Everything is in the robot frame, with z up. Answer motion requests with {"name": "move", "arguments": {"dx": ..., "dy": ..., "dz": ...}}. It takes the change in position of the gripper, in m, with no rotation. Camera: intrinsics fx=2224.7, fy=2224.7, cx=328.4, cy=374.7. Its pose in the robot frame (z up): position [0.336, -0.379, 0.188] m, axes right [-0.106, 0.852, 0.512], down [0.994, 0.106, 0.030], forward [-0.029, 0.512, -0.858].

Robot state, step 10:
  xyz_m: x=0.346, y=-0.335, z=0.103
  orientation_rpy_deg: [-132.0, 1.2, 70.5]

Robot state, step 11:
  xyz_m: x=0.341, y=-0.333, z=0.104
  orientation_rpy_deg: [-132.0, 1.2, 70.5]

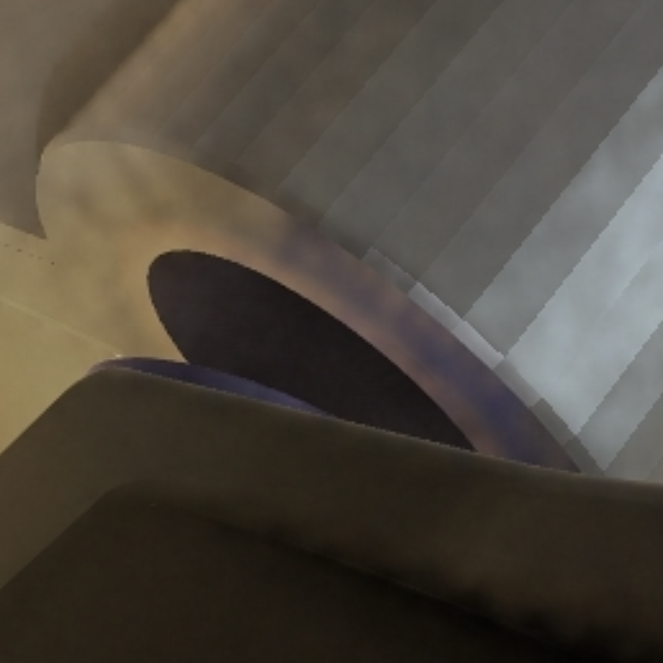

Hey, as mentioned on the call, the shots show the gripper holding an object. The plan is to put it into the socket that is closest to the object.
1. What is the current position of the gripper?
x=0.341, y=-0.333, z=0.104

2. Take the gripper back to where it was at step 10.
{"name": "move", "arguments": {"dx": 0.005, "dy": -0.002, "dz": -0.001}}

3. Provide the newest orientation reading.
[-132.0, 1.2, 70.5]
